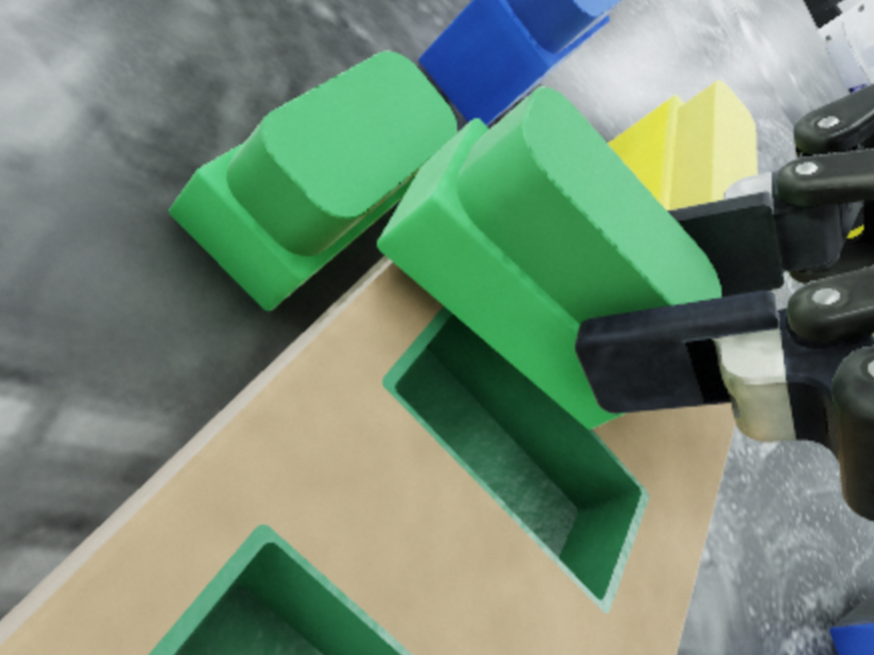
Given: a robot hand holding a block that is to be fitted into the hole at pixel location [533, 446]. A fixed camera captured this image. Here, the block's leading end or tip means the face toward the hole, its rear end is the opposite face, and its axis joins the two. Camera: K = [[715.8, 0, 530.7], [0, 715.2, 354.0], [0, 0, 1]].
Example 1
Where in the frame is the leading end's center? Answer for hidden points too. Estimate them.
(507, 299)
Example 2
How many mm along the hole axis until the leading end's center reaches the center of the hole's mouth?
4.0 mm
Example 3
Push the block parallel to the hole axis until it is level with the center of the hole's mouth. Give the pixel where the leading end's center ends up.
(496, 306)
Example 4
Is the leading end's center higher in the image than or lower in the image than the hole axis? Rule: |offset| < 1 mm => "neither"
higher
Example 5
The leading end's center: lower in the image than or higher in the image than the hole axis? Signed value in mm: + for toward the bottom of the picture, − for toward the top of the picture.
-31.1
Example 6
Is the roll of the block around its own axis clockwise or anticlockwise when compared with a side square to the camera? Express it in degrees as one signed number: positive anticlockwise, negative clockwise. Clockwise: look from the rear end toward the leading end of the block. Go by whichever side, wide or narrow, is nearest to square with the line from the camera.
24.7
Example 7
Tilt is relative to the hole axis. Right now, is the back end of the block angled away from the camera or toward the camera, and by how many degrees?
Away from the camera, 4.4 degrees
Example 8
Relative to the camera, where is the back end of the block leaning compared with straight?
Away from the camera
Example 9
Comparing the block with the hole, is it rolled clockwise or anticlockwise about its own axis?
anticlockwise
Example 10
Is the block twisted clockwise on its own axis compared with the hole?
no
